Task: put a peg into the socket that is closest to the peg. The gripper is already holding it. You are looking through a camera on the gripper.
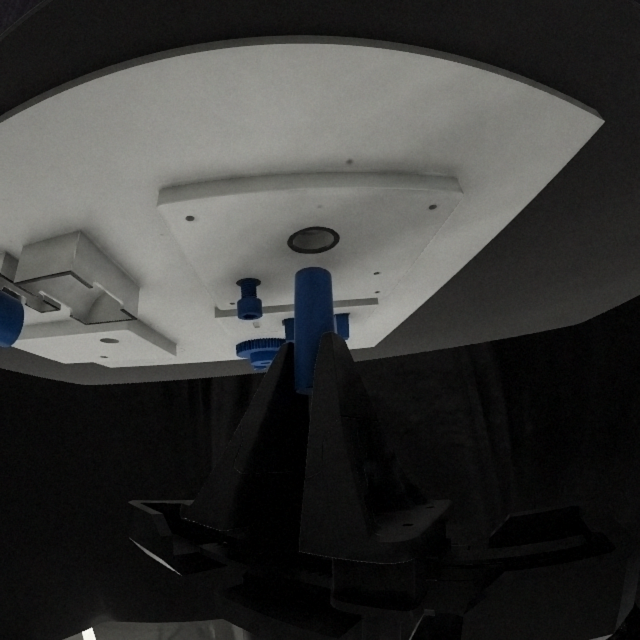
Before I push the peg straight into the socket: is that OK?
Not yet. Swing the peg's tail end 5° right and 8° to the far side, pivoting on its leading end. Move the peg 1.9 mm right and 10.3 mm to the near side. Then guide it straight in.

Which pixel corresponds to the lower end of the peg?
[313, 276]

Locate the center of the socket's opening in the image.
[313, 241]

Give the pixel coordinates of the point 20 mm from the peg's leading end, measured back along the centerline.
[313, 318]

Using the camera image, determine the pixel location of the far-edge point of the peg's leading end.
[314, 285]

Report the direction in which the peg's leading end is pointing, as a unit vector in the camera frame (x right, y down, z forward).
[-0.02, -0.92, 0.40]

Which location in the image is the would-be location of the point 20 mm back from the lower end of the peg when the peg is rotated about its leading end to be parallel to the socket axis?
[318, 320]
